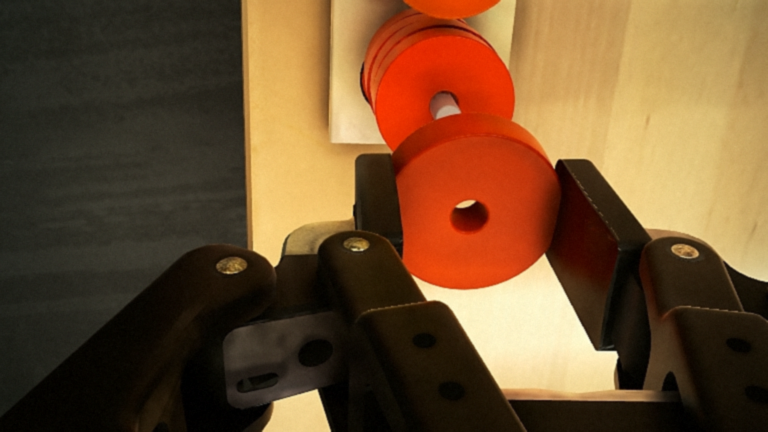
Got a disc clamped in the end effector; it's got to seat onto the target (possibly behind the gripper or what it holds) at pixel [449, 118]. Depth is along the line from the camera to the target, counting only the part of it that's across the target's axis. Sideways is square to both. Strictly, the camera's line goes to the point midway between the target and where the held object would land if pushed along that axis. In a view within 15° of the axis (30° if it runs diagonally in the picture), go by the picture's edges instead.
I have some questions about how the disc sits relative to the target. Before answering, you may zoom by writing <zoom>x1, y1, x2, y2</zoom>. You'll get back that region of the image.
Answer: <zoom>310, 60, 570, 320</zoom>
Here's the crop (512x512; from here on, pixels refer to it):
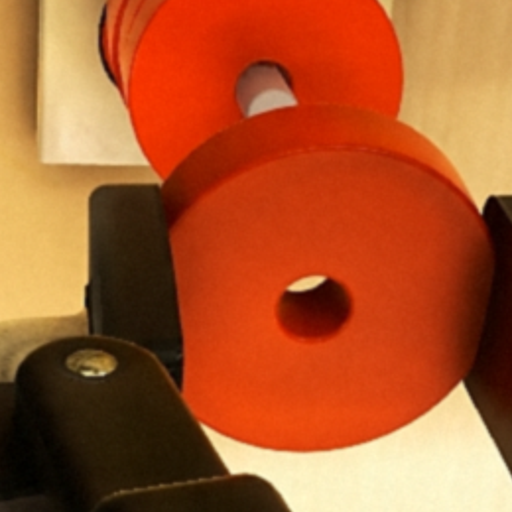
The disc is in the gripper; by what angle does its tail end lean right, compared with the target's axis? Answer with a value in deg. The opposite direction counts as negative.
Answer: -5
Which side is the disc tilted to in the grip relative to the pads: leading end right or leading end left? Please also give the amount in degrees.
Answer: 0°
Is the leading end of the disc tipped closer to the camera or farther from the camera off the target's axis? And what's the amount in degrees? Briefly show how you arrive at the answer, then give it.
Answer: If it were straight, the disc would be seen about 25° from end-on
It's seen about 31° from end-on
Its tail end leans 31 - 25 = 6° farther from the camera, so its leading end points closer to the camera
Answer: 6° closer
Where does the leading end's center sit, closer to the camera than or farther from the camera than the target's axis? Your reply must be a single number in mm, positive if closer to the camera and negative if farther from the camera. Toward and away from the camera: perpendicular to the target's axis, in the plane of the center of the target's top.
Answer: -3.8
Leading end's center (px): (306, 259)
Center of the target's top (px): (273, 114)
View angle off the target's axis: 20°
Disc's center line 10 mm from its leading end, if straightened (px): (324, 297)
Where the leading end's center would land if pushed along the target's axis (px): (256, 155)
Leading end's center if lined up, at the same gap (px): (327, 212)
